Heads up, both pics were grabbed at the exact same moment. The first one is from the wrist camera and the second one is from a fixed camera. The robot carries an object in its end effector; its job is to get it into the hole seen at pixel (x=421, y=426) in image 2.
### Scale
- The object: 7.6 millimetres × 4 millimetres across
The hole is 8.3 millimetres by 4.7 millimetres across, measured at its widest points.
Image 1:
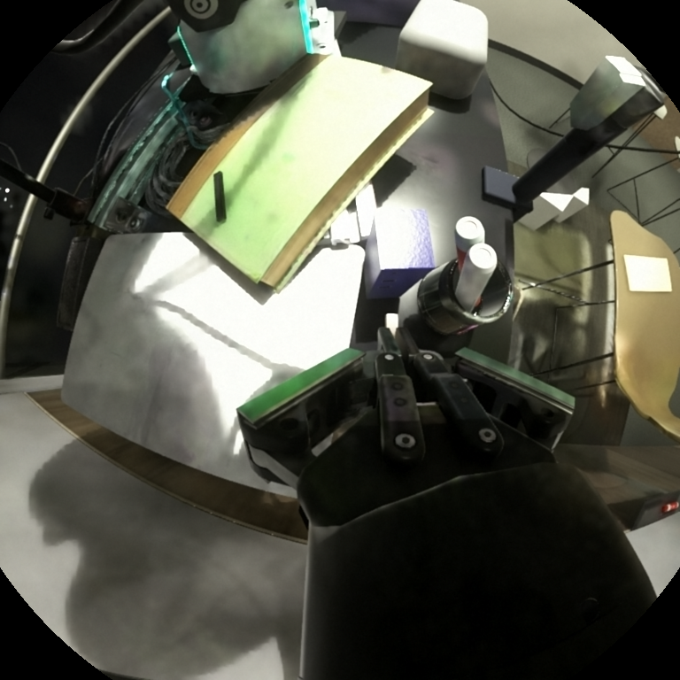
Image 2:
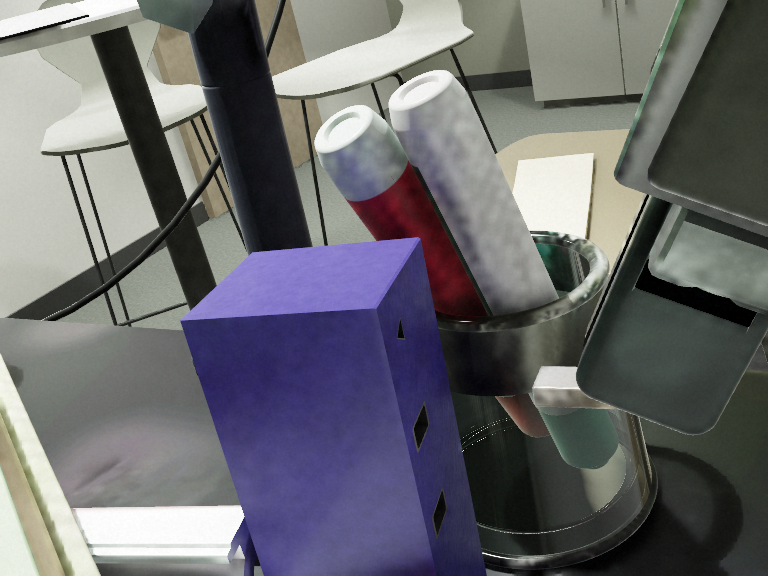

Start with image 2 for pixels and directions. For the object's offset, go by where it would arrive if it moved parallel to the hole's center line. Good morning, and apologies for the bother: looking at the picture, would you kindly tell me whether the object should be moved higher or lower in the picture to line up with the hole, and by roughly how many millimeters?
Lower, by 7 mm
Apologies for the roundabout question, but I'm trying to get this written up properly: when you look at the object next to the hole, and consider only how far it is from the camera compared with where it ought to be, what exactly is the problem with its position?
It's too close to the camera
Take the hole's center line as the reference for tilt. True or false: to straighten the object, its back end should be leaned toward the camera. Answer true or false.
false
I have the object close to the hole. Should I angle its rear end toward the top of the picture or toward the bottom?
Top
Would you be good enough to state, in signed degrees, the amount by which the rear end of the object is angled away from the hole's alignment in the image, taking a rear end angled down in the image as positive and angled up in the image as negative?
+3°
